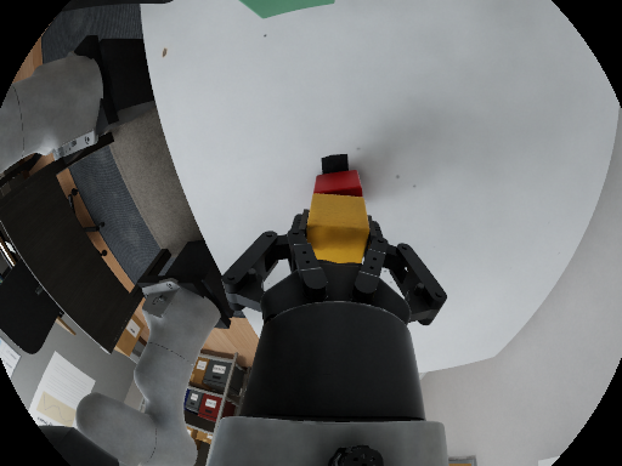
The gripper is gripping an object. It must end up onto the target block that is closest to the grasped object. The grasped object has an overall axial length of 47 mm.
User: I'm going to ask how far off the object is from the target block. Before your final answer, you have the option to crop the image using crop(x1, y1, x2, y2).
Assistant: crop(260, 140, 390, 270)
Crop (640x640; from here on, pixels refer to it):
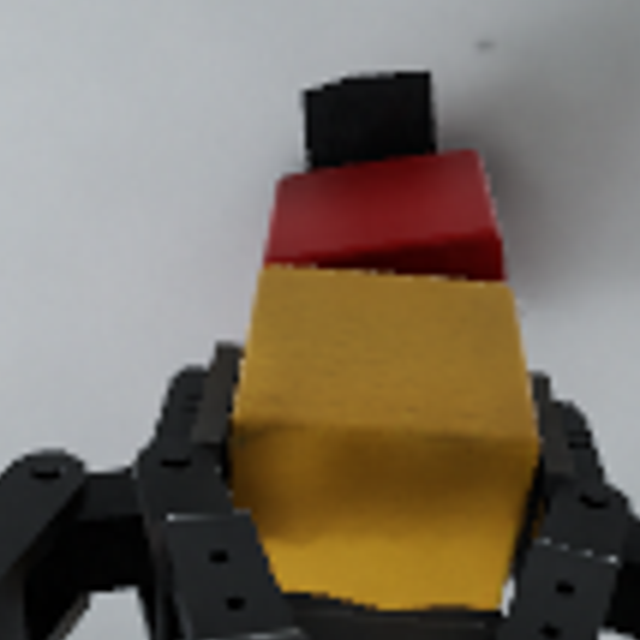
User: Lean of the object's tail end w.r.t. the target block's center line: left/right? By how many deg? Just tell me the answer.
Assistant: left, 1 degree
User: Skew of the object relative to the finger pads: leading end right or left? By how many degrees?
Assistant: 0 degrees
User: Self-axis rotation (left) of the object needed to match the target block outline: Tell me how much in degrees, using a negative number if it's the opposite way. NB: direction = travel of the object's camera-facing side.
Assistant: 13
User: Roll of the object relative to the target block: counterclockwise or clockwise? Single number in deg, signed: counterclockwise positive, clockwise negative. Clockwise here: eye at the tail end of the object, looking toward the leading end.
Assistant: -13
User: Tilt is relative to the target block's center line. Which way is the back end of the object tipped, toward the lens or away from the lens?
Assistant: Away from the lens
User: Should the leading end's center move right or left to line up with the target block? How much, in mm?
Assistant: right, 4 mm
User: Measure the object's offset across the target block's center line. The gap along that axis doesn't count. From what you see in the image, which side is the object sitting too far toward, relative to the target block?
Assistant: The left
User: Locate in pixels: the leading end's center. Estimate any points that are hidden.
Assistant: [376, 373]
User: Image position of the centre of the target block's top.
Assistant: [396, 355]
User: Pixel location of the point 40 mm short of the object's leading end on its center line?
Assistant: [374, 514]
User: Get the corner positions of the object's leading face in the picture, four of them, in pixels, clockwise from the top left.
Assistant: [259, 260], [514, 280], [478, 473], [254, 456]
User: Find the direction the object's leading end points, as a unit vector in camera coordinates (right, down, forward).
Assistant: [0.10, -0.65, 0.76]
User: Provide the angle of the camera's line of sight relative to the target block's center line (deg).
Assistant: 31 degrees
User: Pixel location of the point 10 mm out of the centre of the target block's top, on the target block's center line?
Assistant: [397, 382]
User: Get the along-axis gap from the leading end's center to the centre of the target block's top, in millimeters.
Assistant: 7 mm
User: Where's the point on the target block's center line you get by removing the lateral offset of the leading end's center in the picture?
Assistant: [397, 373]
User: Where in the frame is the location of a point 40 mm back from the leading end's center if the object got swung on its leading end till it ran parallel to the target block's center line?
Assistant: [377, 502]
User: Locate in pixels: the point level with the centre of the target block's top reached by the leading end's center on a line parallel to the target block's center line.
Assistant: [376, 356]
